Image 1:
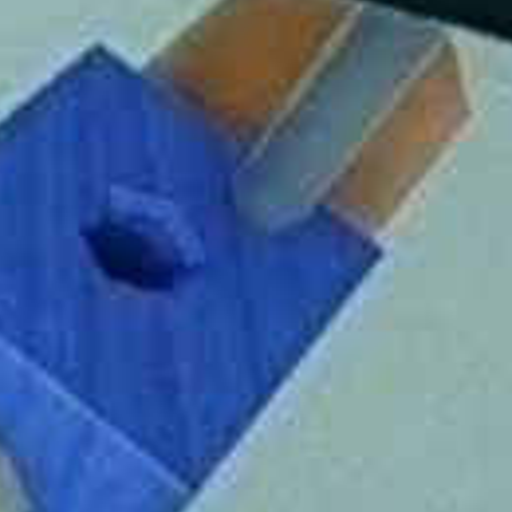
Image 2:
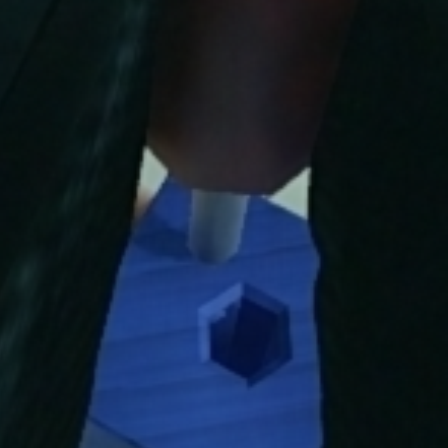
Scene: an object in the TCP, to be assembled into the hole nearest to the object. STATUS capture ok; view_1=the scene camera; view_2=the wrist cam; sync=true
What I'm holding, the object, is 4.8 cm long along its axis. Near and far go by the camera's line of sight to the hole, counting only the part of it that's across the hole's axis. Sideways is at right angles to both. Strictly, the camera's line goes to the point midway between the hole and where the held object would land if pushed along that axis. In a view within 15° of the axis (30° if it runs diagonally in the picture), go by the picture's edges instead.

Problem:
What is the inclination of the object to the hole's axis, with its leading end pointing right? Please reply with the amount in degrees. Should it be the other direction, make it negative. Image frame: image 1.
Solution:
-1
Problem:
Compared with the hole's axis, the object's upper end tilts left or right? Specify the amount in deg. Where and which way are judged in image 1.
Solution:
Right, 1°
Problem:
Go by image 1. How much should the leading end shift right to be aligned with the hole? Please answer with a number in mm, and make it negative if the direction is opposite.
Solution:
-5
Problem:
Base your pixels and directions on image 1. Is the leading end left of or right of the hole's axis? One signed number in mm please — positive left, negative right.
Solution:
-5
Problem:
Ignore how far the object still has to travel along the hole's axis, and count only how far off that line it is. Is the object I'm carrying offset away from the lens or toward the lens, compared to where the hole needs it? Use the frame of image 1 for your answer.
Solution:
It's offset away from the lens.
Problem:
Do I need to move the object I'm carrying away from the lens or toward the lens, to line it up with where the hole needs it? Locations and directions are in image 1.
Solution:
I need to move it toward the lens.
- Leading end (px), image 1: (249, 224)
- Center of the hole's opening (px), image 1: (140, 241)
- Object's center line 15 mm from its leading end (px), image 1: (383, 44)
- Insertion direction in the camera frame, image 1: [-0.24, 0.62, 0.75]
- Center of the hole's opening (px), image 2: (245, 333)
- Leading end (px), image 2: (211, 253)
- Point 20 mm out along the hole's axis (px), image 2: (270, 235)
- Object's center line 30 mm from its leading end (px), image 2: (241, 55)
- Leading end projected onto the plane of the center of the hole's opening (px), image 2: (210, 258)
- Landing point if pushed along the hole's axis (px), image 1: (241, 235)
